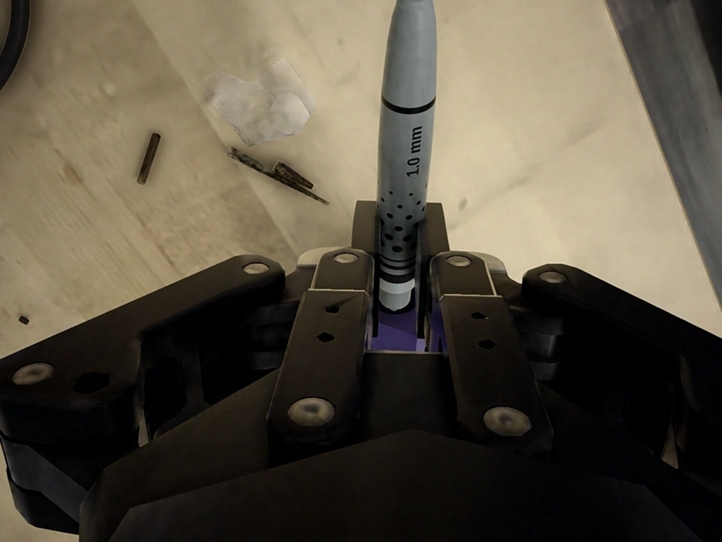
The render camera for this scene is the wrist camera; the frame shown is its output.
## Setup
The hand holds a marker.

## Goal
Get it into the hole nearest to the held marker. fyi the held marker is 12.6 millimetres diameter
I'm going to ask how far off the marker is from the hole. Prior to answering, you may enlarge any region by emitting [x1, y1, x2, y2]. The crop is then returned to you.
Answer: [300, 190, 530, 420]
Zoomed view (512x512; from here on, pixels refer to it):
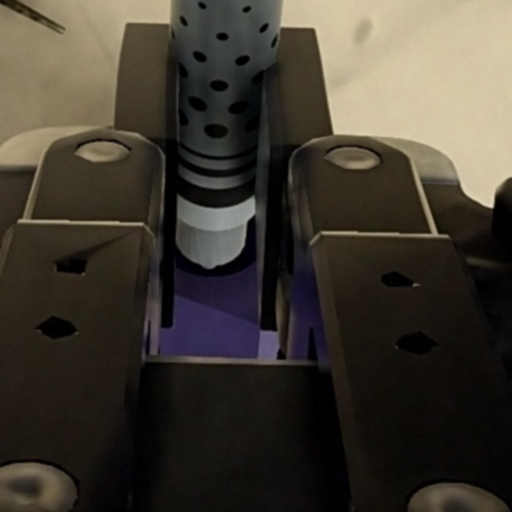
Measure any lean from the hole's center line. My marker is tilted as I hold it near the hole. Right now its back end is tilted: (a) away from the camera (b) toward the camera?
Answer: b
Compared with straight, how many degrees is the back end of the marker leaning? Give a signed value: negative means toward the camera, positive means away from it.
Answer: -11°
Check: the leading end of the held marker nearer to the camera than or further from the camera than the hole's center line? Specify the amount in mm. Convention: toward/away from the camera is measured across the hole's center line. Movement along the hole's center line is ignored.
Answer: 7.7 mm nearer
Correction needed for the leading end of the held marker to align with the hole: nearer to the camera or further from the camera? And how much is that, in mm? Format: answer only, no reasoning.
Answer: 7.7 mm further
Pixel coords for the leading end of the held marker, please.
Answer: (208, 264)
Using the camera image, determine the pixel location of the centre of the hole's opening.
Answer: (209, 237)
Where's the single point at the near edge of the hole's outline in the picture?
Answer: (207, 276)
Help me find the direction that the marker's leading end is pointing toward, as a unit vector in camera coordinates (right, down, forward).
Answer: [0.00, 0.61, 0.79]
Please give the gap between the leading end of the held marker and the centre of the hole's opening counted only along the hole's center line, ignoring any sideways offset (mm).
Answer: 2.3
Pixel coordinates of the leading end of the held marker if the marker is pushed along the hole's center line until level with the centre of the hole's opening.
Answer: (207, 275)
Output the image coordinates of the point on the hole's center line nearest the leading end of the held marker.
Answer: (210, 225)
